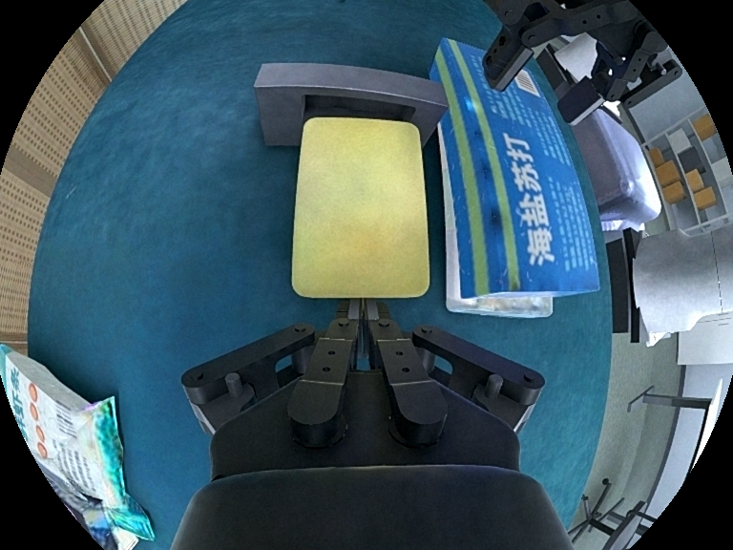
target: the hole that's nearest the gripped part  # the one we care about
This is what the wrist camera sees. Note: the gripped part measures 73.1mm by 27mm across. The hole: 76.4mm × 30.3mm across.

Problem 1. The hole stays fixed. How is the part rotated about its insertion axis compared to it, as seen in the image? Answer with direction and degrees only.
counterclockwise 5 degrees
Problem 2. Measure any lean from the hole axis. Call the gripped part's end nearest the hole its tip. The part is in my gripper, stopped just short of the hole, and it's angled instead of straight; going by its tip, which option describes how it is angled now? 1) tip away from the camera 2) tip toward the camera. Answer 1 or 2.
2
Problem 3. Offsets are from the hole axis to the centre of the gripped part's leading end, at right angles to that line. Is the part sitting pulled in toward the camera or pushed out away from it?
Pushed out away from the camera, 3 mm.
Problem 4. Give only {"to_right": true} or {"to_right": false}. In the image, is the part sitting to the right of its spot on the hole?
{"to_right": true}
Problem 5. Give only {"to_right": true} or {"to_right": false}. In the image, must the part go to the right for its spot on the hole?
{"to_right": false}
